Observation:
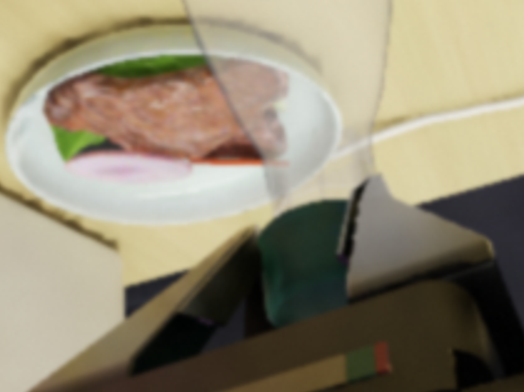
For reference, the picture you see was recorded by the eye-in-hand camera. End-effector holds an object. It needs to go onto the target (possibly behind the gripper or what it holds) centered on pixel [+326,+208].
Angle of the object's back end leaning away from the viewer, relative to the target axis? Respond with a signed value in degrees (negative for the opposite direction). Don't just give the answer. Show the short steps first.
If it were straight, the object would be seen about 67° from end-on
It's seen about 56° from end-on
Its back end leans 67 - 56 = 11° toward the viewer, so its leading end points away from the viewer
Final answer: -11

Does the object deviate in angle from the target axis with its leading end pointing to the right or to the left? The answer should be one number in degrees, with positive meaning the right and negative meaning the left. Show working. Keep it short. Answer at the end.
Leading end at x=325, y=242
10 mm back along its center line: x=331, y=278
If it were straight, that would be at x=332, y=282
The difference has a component of 0.3 px to the left
At about 4.48 px/mm, that's 0.3 / 4.48 = 0.1 mm
Its back end leans asin(0.1 / 10) = 1° that way, so its leading end points to the right
Final answer: 1

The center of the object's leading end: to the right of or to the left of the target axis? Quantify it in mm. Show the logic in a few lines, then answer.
Leading end at x=325, y=242, target at x=326, y=208
Gap along the axis ≈ 8.4 mm
Pushed straight on, it lands at x=319, y=209
Its miss has a component of 7.0 px to the left
Scale that way ≈ 4.29 px/mm
Offset = 7.0 / 4.29 = 1.6 mm
Final answer: Left, 1.6 mm
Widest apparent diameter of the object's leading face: 140 px
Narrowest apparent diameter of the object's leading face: 78 px
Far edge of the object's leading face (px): x=331, y=278
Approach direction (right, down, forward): [-0.13, -0.90, 0.41]
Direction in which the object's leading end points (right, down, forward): [-0.10, -0.81, 0.58]
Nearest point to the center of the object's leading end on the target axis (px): x=332, y=240
